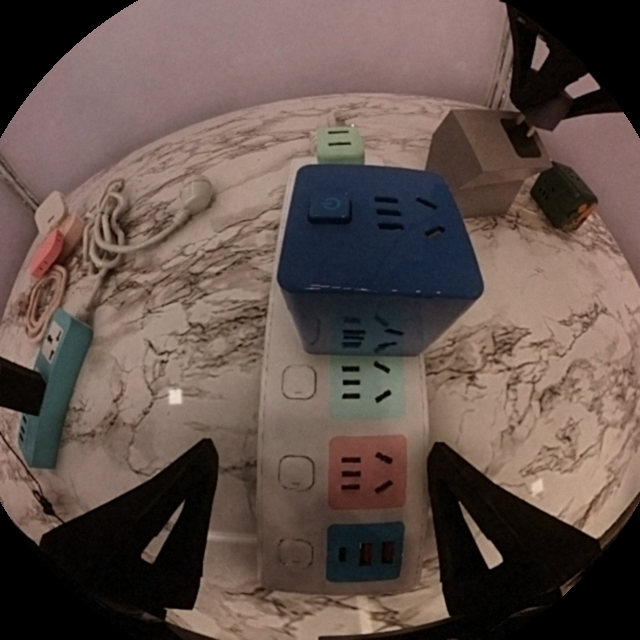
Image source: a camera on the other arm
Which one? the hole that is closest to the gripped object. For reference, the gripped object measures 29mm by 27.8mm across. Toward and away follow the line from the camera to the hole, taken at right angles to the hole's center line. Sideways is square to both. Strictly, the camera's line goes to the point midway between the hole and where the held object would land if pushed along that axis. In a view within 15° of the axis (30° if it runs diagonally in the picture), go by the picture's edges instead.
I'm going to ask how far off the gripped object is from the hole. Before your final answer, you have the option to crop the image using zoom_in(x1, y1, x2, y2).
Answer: zoom_in(460, 90, 560, 190)
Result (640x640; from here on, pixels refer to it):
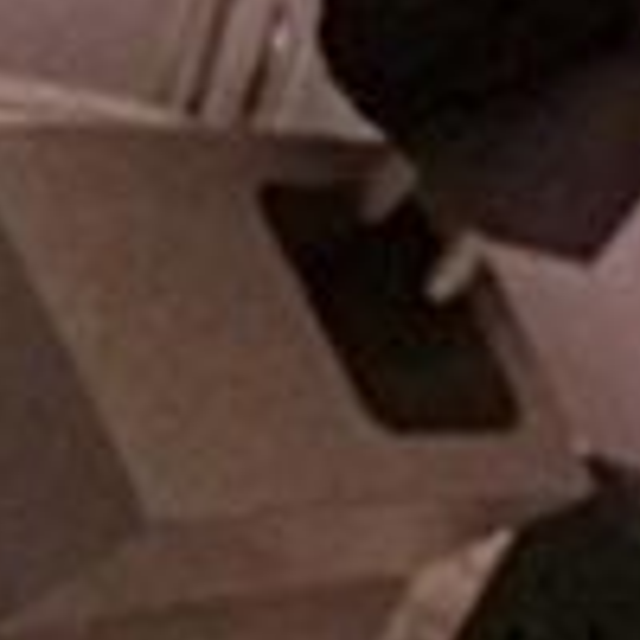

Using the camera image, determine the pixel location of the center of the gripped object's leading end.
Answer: [398, 255]

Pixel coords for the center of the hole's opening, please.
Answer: [396, 305]

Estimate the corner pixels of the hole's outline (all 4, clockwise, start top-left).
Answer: [242, 180], [412, 191], [532, 432], [374, 436]

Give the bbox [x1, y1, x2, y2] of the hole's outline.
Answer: [242, 180, 532, 436]

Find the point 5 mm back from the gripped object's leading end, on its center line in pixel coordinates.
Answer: [418, 227]

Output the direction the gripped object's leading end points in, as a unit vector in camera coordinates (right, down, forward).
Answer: [0.04, 0.16, 0.99]

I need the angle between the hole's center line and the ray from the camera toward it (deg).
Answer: 54.3°

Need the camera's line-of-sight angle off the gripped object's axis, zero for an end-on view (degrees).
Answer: 67.7°

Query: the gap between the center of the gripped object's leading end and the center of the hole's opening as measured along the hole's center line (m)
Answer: 0.0049 m

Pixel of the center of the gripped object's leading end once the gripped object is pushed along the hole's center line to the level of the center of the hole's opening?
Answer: [375, 272]

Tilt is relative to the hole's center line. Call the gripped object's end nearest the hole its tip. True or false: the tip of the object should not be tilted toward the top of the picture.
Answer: False

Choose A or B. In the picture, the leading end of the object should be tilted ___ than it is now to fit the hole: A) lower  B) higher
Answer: B

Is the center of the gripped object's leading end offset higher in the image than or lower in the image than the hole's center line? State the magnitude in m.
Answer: Higher, 0.0045 m
